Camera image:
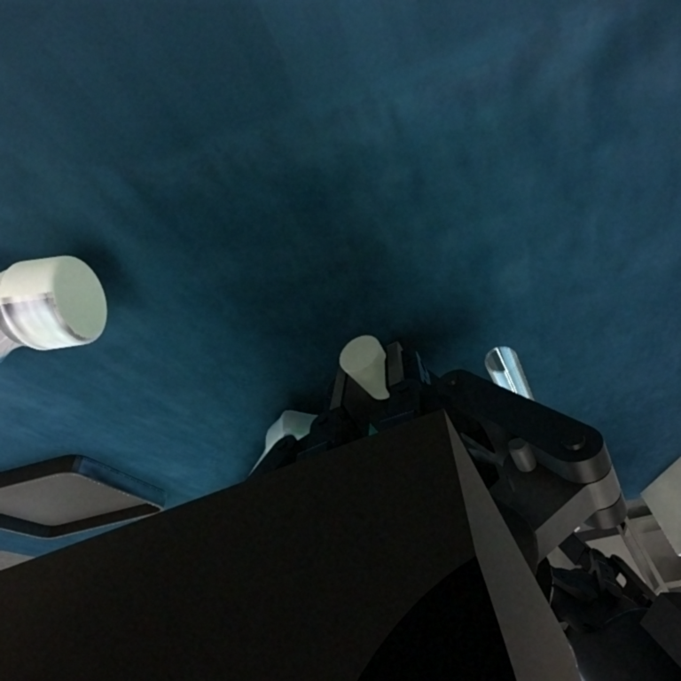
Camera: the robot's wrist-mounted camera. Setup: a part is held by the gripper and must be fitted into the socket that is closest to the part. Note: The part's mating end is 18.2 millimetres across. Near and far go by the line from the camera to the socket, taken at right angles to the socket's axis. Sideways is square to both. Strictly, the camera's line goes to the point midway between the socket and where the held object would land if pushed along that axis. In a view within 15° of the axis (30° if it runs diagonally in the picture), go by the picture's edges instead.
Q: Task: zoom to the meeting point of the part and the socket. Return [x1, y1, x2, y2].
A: [310, 310, 430, 430]
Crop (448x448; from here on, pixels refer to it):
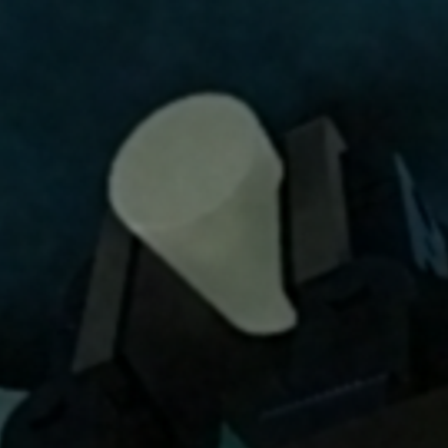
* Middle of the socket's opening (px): (335, 335)
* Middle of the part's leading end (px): (278, 282)
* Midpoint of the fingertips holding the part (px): (250, 248)
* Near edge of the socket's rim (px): (380, 385)
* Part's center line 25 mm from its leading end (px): (189, 169)
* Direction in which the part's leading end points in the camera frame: [0.49, 0.61, 0.63]
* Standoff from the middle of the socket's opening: 16.9 mm
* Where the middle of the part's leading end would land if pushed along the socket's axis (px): (330, 339)
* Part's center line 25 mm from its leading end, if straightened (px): (188, 183)
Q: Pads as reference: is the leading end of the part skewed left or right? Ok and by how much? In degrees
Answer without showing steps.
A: 0°
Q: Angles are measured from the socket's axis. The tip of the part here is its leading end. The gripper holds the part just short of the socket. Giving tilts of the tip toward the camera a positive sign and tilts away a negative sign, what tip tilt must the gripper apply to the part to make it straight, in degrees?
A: -4°
